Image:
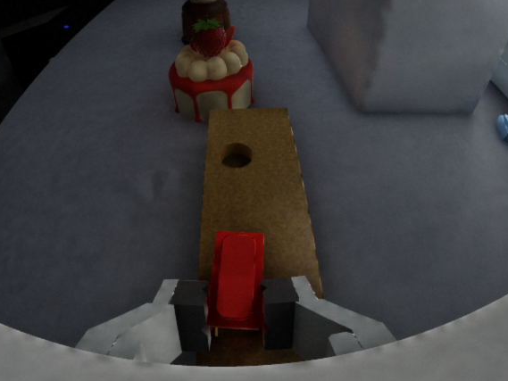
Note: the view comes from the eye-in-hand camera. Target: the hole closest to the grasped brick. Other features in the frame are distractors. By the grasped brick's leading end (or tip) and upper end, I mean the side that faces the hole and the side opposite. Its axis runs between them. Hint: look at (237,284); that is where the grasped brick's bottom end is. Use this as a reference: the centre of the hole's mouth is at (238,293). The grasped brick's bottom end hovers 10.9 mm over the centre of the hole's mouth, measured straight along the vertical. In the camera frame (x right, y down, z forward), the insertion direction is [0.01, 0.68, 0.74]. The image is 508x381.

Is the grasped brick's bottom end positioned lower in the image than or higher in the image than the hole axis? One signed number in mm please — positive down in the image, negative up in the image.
-0.9
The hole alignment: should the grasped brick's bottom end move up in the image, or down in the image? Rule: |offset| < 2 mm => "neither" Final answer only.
neither
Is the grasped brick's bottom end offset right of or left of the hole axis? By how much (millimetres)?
right, 0.1 mm
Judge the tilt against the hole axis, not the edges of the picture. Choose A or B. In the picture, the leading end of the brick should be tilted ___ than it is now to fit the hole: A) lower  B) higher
A
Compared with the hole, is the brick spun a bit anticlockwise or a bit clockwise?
clockwise
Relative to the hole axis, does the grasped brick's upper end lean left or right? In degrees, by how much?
right, 1°
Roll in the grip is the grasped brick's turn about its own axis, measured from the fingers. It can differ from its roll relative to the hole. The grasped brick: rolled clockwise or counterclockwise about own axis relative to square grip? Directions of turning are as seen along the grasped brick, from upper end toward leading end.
clockwise
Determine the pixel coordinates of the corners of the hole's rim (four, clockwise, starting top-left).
(215,254), (259,253), (264,335), (215,336)
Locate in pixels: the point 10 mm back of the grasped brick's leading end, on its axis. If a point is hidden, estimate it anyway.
(236,277)
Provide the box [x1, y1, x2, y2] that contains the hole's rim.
[215, 253, 264, 336]
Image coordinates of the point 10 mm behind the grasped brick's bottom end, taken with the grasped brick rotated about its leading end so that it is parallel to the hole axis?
(236,275)
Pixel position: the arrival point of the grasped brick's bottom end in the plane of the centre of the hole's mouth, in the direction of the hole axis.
(238,291)
